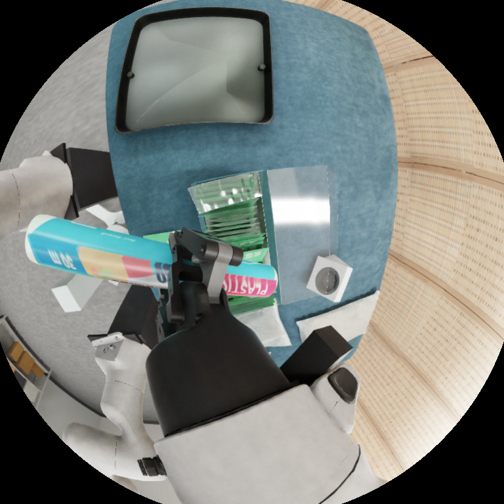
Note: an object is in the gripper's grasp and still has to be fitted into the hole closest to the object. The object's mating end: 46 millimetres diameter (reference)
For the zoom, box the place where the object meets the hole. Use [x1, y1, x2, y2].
[220, 200, 370, 350]
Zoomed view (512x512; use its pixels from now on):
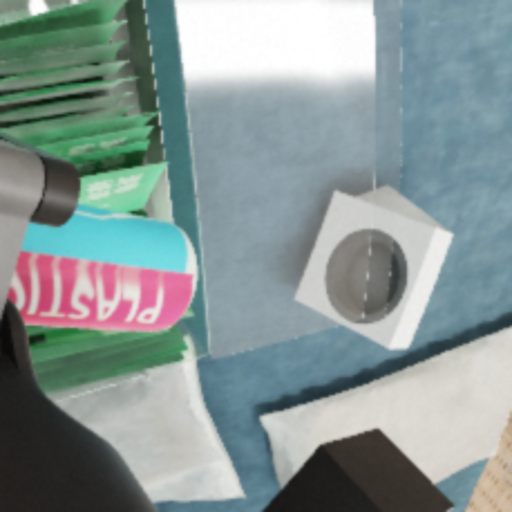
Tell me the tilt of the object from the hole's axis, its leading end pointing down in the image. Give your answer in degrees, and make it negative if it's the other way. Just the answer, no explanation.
-1
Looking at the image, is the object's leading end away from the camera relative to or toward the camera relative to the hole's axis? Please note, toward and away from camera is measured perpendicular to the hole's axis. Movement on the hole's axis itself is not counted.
Toward
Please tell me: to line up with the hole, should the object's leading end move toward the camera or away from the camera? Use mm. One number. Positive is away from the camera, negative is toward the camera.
7
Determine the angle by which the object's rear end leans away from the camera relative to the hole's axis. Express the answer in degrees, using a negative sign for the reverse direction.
0
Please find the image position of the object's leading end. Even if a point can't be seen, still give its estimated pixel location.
[159, 276]
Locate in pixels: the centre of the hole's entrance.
[365, 276]
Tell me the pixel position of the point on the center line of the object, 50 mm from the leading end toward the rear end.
[62, 264]
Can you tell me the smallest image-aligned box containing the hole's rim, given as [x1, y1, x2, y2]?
[332, 237, 399, 314]
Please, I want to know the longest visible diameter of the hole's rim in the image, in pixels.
78 px
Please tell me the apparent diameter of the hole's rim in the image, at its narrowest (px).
66 px
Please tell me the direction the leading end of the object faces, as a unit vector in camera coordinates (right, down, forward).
[0.77, 0.19, 0.61]
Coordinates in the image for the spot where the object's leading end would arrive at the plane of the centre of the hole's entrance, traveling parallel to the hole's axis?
[369, 302]
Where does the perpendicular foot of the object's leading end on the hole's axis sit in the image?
[156, 236]
